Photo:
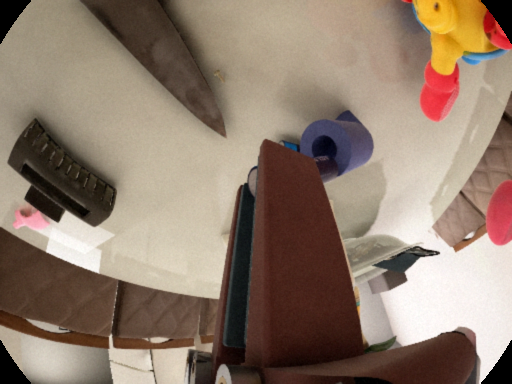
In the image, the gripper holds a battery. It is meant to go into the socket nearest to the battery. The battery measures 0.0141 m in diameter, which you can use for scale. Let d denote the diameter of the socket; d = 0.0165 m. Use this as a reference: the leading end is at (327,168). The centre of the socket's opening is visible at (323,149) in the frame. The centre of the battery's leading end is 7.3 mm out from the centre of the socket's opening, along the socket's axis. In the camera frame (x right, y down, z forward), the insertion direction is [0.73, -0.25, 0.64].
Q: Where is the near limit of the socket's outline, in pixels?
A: (336,146)

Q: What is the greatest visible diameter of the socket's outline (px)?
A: 29

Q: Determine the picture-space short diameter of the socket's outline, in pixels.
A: 25

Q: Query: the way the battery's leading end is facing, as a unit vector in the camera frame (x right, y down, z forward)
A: [0.76, -0.20, 0.62]

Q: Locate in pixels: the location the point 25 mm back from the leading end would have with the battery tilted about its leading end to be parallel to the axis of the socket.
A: (301,178)

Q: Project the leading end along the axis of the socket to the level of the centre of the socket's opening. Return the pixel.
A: (333,166)

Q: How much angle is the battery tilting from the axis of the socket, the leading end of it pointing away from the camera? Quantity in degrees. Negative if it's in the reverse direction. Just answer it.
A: -1

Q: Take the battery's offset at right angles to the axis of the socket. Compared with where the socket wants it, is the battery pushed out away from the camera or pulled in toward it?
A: Pulled in

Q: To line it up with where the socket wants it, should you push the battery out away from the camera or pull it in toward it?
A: Push out

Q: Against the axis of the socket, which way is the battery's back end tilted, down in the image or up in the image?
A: up

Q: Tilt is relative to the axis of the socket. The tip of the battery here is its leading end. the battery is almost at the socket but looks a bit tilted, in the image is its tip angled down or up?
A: its tip is angled down.
